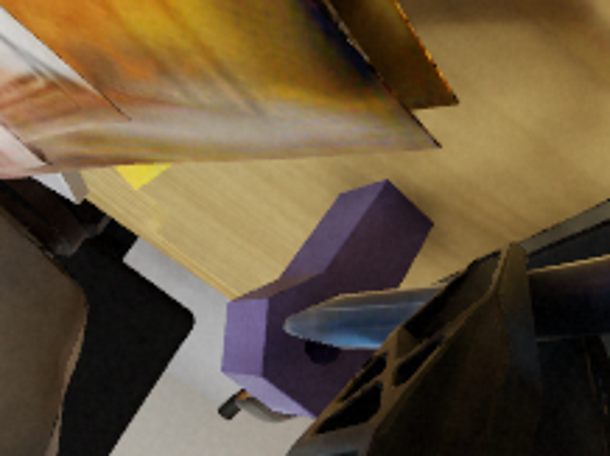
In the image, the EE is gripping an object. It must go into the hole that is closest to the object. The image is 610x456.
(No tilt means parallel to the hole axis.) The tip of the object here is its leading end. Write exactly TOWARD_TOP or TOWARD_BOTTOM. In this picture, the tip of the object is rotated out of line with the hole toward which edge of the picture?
TOWARD_BOTTOM
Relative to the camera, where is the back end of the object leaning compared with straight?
Away from the camera
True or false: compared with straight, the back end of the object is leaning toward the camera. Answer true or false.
false
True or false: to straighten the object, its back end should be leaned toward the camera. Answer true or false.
true
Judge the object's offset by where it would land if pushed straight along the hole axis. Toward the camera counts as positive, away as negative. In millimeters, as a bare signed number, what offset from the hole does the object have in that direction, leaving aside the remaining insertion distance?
8.2
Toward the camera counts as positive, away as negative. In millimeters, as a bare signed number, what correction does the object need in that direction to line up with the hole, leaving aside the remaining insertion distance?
-8.2
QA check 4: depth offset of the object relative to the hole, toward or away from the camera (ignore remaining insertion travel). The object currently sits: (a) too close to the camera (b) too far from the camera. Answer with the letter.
a
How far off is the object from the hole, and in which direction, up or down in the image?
3.9 mm up
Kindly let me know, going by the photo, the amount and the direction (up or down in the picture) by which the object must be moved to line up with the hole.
Down, 3.9 mm
